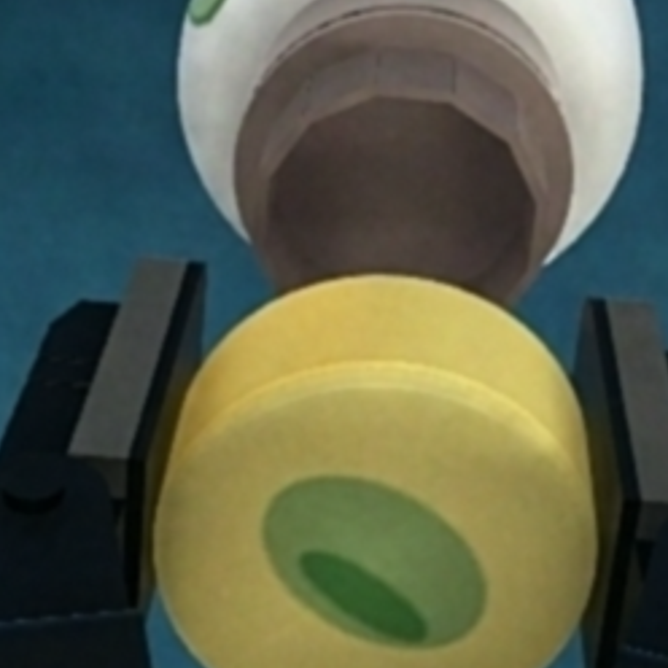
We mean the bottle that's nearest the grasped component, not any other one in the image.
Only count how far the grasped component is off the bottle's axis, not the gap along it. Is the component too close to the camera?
No.
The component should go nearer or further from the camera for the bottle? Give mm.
Nearer, 9 mm.
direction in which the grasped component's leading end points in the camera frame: [-0.03, -0.36, 0.93]
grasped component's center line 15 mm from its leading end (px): (376, 543)
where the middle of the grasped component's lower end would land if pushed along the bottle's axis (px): (394, 298)
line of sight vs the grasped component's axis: 34°
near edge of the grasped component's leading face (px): (396, 269)
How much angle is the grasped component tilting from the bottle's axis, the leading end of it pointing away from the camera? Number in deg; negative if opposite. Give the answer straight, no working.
-4
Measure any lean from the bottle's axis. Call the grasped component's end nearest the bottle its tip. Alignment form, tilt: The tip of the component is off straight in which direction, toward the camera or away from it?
The tip is off straight by 4° toward the camera.
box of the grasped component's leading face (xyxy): [178, 270, 583, 614]
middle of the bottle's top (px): (399, 224)
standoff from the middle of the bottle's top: 34 mm
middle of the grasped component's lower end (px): (382, 449)
